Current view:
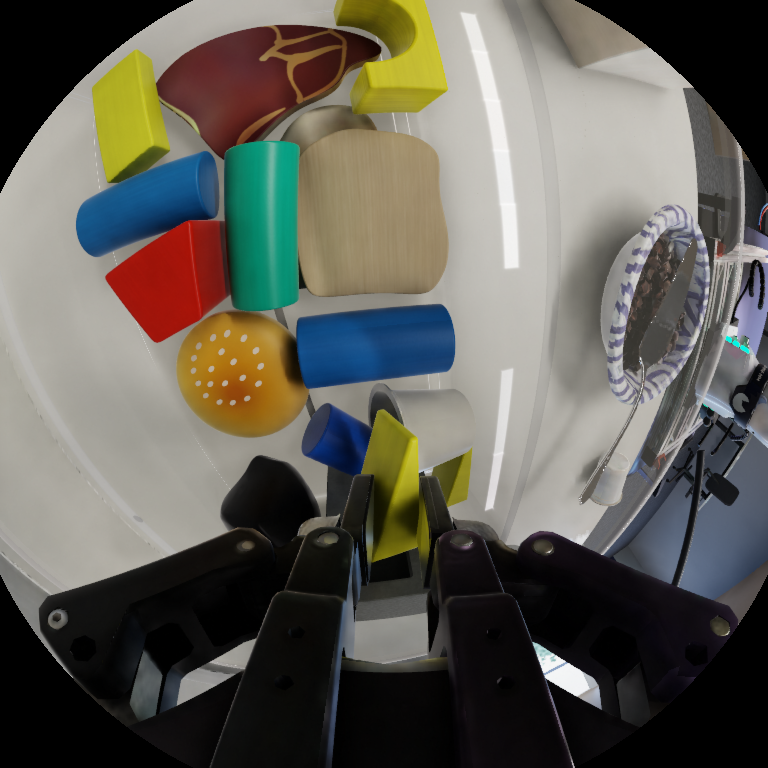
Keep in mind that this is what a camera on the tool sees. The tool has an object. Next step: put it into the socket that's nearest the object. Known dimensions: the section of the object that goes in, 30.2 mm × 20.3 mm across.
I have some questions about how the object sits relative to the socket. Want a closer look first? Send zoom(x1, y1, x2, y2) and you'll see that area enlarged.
zoom(210, 350, 480, 620)
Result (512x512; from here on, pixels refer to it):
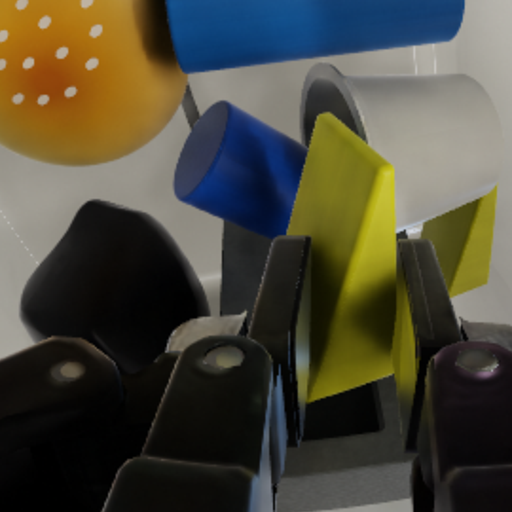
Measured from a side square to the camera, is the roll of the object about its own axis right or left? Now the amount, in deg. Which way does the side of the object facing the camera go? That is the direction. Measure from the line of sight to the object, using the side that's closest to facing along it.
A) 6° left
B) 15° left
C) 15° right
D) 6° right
C
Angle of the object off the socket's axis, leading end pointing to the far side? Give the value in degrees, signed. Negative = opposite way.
-16
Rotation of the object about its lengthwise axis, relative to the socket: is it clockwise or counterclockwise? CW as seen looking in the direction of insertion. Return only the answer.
counterclockwise
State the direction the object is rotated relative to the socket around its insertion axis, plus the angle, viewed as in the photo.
counterclockwise, 16°
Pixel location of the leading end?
(326, 344)
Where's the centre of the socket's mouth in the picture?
(329, 378)
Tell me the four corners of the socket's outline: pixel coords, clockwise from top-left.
(280, 330), (365, 319), (386, 430), (289, 442)
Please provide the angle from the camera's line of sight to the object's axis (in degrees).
46°
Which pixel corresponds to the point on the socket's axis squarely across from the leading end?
(323, 345)
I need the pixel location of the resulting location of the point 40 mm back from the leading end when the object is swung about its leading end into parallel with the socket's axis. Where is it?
(304, 222)
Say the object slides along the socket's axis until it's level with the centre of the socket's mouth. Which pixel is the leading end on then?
(332, 377)
